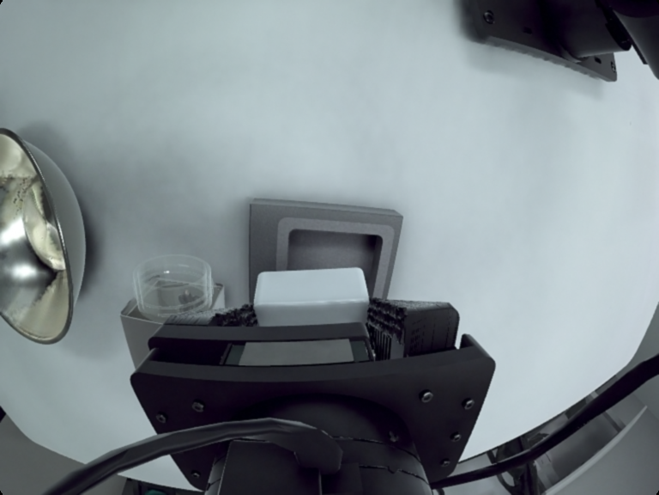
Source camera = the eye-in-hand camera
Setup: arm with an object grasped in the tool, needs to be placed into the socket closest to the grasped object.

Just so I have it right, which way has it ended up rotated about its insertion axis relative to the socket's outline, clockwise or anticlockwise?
Anticlockwise

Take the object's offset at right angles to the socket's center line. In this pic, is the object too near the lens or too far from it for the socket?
Too far

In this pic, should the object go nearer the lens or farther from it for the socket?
Nearer

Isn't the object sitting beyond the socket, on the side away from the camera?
Yes

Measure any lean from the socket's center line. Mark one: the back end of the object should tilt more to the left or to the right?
right

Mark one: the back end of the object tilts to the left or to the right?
left

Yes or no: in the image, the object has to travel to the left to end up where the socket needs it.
No

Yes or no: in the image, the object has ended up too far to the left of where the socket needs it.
Yes

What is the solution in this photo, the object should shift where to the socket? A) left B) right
B

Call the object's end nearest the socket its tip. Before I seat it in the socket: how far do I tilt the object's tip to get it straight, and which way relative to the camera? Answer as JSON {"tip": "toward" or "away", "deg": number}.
{"tip": "away", "deg": 17}
